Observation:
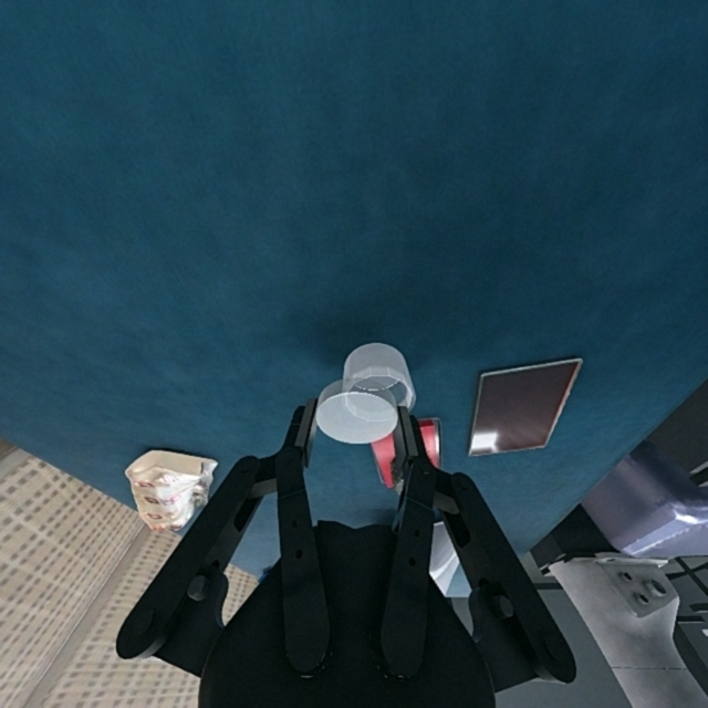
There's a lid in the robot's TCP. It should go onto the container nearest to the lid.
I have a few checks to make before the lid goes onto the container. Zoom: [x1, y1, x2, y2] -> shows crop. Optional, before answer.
[270, 300, 460, 490]
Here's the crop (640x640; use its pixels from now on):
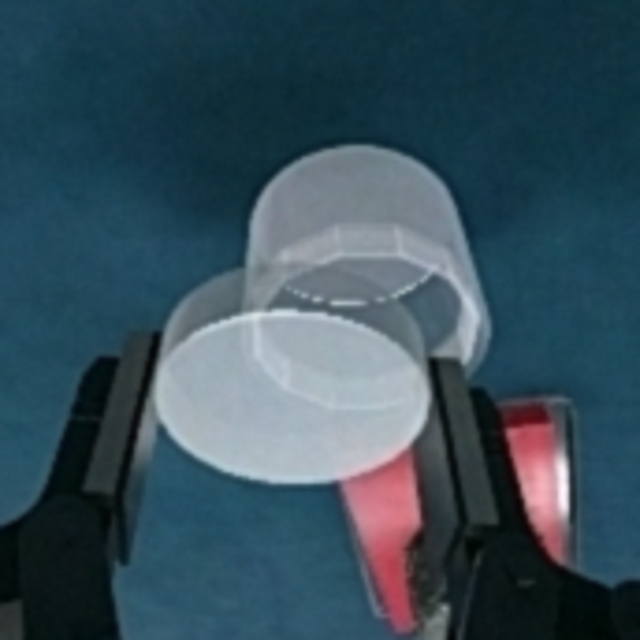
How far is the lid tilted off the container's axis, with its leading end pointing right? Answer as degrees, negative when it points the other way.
1
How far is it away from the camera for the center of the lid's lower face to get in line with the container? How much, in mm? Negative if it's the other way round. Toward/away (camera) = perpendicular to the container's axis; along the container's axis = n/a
-2.1
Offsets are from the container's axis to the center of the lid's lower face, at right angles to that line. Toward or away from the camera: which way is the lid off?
Away from the camera
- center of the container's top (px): (364, 337)
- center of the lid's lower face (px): (292, 358)
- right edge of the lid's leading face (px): (423, 355)
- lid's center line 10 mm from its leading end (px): (291, 398)
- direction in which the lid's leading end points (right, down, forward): [0.04, -0.59, 0.81]
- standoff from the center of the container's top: 3.1 mm
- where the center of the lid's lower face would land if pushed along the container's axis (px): (292, 347)
